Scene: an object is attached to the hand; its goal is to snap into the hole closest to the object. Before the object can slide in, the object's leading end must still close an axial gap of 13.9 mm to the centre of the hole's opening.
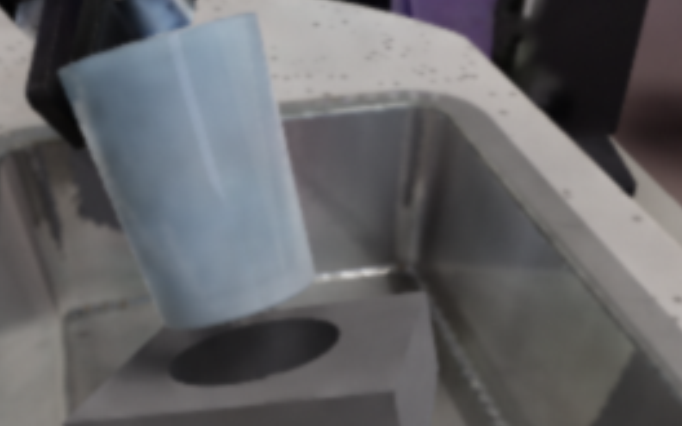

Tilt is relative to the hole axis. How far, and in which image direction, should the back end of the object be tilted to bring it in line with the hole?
3.8° to the right
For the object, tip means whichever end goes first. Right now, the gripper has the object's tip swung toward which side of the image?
Right
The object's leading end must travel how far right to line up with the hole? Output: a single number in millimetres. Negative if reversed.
0.6
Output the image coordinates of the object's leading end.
(239, 300)
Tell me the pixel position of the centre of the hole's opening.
(253, 349)
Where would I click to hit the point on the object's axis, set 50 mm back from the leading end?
(177, 106)
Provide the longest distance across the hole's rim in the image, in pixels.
176 px
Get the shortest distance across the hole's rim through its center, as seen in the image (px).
56 px
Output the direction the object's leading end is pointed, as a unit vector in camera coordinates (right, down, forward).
[0.27, 0.90, 0.33]
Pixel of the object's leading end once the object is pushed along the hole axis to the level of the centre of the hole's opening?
(251, 349)
